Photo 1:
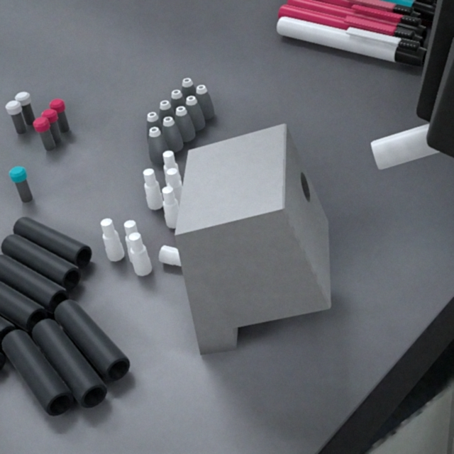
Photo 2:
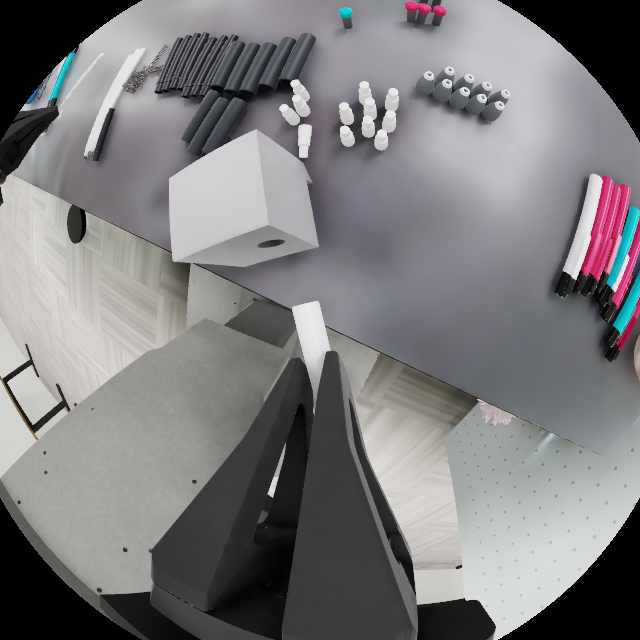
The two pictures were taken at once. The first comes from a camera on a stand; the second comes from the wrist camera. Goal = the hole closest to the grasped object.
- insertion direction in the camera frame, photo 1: [-0.92, 0.22, 0.31]
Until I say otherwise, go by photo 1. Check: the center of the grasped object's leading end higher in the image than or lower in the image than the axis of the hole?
higher
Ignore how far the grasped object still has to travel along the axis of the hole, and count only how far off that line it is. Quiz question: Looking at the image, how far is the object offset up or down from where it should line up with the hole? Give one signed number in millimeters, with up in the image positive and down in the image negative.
+4.2 mm
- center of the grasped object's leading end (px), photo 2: (305, 303)
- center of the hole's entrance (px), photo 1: (305, 187)
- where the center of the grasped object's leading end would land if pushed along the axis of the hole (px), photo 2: (293, 238)
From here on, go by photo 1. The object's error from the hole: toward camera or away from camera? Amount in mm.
Away from camera, 7.1 mm.
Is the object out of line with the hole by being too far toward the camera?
No
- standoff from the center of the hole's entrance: 23.2 mm
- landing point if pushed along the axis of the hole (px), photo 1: (306, 173)
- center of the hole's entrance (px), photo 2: (271, 243)
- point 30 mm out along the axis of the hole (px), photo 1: (397, 164)
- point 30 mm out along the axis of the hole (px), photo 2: (285, 327)
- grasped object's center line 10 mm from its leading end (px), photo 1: (405, 146)
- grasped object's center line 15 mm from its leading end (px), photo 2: (315, 346)
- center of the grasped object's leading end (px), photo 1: (375, 156)
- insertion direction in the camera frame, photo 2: [-0.18, -0.98, -0.08]
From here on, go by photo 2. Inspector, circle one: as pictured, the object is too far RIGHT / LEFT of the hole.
Right
